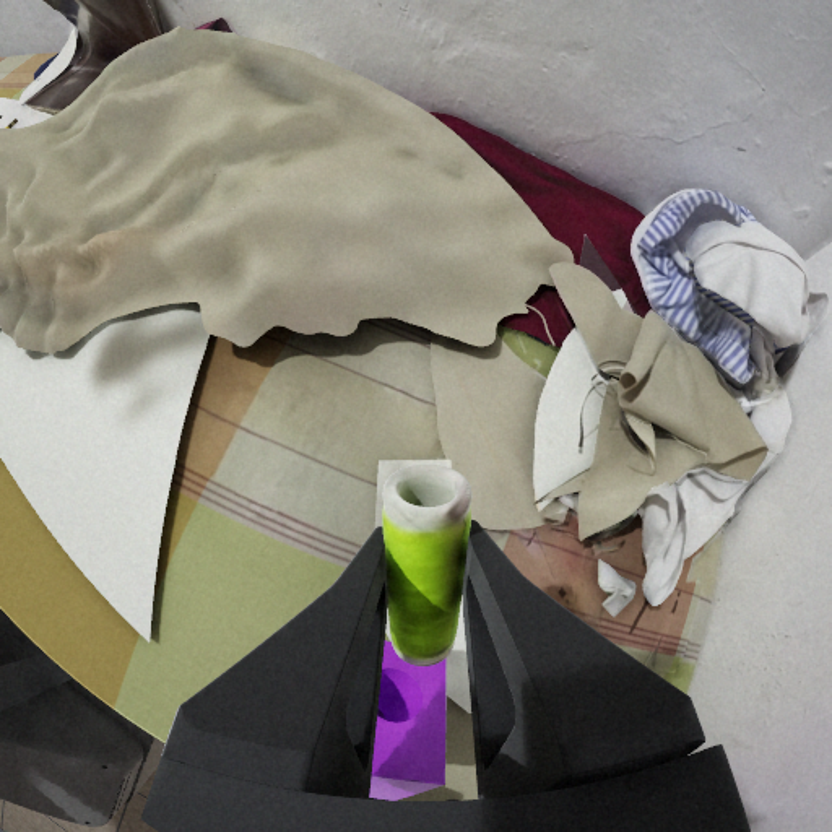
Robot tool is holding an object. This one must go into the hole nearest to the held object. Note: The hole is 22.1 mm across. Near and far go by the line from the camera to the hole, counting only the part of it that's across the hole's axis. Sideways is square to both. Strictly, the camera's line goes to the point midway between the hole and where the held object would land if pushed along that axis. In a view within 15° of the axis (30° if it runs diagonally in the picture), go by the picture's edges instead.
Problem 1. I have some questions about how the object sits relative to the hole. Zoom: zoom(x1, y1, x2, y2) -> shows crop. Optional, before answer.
zoom(310, 420, 700, 810)
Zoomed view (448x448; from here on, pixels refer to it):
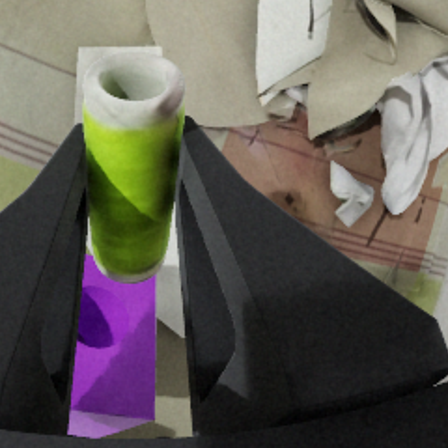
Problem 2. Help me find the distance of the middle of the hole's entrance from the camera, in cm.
15.9 cm
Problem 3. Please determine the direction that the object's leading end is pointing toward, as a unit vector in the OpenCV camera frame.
[-0.01, 0.89, 0.45]
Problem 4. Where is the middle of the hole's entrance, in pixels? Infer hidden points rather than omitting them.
[96, 316]
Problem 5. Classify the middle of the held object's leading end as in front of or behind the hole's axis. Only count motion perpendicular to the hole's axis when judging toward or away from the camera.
behind
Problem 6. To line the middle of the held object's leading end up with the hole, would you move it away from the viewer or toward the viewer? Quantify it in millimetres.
toward, 9.0 mm
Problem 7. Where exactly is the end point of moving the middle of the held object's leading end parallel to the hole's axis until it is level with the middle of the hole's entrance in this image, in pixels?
[99, 288]
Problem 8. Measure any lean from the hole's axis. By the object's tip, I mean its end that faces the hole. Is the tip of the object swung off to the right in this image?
Yes.
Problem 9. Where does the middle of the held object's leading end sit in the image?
[129, 255]
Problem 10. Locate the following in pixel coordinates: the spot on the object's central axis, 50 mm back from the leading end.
[133, 133]
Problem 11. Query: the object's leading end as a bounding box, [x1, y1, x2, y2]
[93, 228, 165, 285]
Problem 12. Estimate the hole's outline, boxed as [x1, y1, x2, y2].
[61, 286, 129, 348]
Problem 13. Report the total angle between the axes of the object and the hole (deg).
22 degrees
